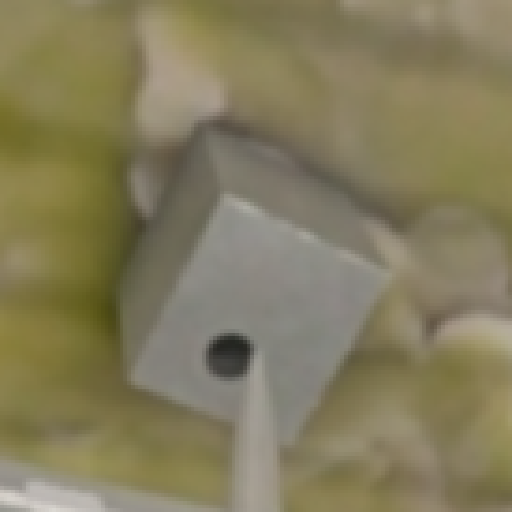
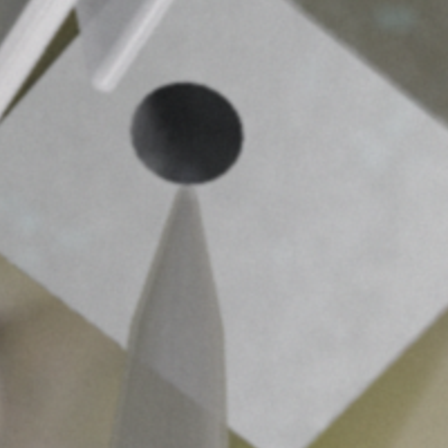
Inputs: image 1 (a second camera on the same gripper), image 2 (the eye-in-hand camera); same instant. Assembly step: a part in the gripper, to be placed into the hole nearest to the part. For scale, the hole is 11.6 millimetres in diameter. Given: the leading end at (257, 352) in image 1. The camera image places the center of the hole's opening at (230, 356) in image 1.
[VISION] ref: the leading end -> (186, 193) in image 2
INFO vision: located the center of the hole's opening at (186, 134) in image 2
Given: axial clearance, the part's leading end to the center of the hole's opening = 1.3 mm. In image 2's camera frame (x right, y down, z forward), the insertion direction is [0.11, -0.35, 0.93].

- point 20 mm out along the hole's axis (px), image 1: (240, 397)
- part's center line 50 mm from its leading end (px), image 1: (255, 453)
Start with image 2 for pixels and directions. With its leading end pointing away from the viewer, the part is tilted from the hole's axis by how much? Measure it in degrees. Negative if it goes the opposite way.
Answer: 8
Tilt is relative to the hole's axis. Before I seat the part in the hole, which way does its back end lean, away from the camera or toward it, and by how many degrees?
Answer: Toward the camera, by 8 degrees.
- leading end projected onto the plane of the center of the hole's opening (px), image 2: (187, 187)
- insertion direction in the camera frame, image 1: [-0.21, -0.54, 0.82]
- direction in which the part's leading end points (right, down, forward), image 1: [-0.08, -0.50, 0.86]
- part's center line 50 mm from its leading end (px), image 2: (172, 404)
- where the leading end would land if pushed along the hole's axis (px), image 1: (256, 350)
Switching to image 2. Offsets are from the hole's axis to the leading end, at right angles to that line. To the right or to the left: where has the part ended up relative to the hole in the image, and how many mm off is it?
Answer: To the right, 1.3 mm
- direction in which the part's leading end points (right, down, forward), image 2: [0.04, -0.23, 0.97]
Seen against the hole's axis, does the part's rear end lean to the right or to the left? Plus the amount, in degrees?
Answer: right, 3°
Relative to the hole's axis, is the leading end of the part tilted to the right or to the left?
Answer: left
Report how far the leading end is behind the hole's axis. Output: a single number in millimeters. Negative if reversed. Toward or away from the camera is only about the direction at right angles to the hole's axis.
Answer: 6.0
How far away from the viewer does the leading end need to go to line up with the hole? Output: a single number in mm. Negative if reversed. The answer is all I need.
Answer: -6.0
